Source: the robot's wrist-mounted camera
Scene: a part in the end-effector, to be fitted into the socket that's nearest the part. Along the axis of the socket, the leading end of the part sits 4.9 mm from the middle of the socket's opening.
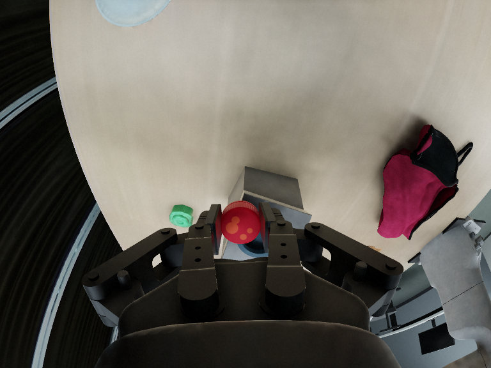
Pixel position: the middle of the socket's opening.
(260, 235)
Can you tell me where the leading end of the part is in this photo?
(240, 218)
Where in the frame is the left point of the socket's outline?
(240, 239)
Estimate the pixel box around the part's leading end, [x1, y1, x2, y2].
[221, 200, 259, 235]
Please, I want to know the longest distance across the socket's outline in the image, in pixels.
40 px
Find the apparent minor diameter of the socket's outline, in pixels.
38 px
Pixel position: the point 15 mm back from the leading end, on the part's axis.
(240, 226)
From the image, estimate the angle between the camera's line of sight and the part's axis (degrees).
21.6 degrees
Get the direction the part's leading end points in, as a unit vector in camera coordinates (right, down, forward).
[-0.04, -0.21, 0.98]
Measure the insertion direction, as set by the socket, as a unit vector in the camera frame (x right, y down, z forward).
[-0.03, -0.06, 1.00]
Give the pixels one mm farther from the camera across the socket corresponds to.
1.2
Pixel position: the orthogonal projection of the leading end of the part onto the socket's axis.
(260, 237)
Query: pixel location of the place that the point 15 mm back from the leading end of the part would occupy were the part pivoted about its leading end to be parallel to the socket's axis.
(240, 223)
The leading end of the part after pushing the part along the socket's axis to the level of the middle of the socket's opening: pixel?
(240, 217)
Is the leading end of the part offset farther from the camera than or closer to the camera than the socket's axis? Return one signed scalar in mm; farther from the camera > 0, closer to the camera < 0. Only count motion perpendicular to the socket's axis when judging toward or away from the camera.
-18
